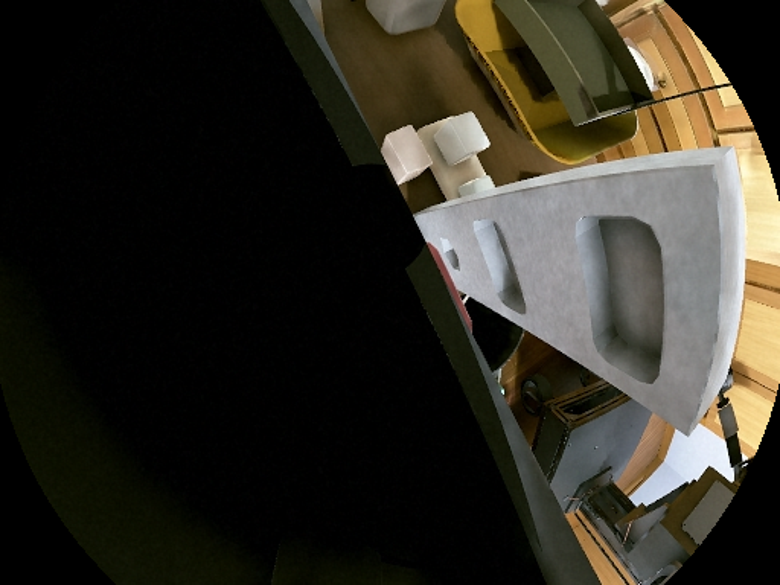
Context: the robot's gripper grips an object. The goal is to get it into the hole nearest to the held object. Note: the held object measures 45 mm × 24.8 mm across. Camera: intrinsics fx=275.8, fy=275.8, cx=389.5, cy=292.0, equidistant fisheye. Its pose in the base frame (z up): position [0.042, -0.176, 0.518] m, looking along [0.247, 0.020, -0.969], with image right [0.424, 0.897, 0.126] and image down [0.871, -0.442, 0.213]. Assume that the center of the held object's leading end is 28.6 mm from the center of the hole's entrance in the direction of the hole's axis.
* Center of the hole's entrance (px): (499, 267)
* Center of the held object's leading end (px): (450, 284)
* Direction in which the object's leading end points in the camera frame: [0.88, -0.47, 0.01]
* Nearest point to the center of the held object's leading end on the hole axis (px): (449, 293)
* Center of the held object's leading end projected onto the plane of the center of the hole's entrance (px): (505, 256)
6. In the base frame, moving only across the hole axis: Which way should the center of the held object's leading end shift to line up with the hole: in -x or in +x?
+x
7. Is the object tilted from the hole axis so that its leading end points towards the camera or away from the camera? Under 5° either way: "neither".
neither
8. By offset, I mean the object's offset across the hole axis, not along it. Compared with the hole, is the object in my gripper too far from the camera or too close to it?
It's too close to the camera.
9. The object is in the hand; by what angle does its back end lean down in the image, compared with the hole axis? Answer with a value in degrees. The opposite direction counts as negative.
2
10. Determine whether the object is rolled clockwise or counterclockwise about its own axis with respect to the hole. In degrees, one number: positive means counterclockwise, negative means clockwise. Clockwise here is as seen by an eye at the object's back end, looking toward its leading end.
5
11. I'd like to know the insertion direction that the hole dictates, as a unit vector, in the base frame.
[0.00, 1.00, 0.00]
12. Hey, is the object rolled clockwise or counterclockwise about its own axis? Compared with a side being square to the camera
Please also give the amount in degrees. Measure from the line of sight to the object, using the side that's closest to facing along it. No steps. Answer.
Clockwise, 14°
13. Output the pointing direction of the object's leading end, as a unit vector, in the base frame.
[-0.03, 1.00, 0.00]
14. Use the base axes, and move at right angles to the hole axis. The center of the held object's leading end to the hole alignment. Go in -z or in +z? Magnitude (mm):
-z, 9.0 mm
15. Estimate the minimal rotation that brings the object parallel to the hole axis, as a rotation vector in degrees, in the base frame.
[0, 0, -2]
